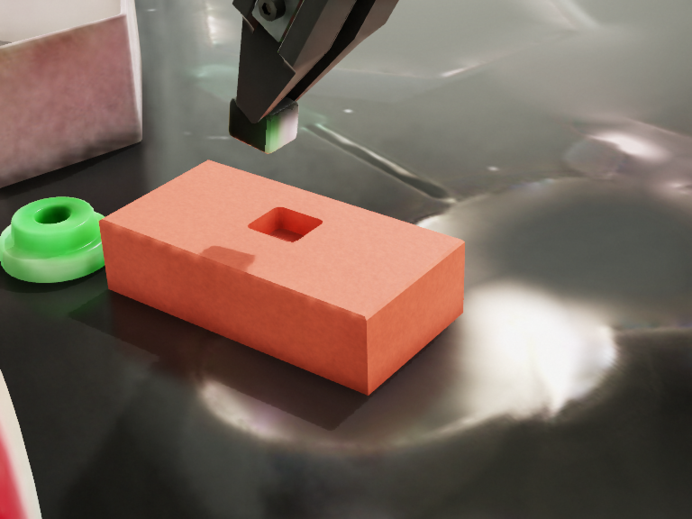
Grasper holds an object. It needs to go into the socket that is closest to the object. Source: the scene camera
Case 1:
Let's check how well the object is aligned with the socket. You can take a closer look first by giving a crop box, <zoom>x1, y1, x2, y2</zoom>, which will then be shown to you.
<zoom>170, 100, 360, 290</zoom>
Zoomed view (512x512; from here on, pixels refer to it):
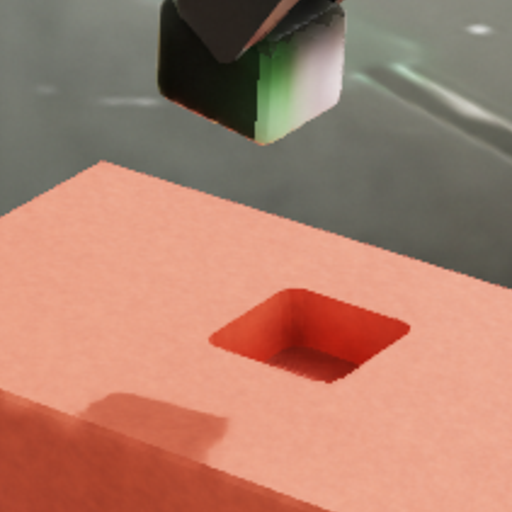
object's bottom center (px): (248, 102)
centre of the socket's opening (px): (309, 333)
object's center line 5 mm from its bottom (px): (250, 55)
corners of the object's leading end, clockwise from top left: (149, 98), (231, 51), (346, 105), (265, 155)
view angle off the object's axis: 58 deg
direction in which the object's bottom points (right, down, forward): [-0.09, 0.79, 0.60]
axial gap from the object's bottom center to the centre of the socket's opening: 25.5 mm
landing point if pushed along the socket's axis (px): (264, 342)
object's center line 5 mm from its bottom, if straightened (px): (244, 52)

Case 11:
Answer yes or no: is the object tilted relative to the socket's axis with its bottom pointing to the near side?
no

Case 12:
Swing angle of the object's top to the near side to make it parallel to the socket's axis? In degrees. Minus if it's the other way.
-7

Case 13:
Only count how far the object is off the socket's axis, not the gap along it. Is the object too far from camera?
No

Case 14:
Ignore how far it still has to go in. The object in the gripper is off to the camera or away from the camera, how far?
To the camera, 1.2 mm.

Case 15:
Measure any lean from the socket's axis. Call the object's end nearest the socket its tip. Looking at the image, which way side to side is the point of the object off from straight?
Left

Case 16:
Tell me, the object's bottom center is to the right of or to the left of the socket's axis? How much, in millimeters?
left, 4.4 mm

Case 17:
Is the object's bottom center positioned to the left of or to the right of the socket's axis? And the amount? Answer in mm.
left, 4.4 mm
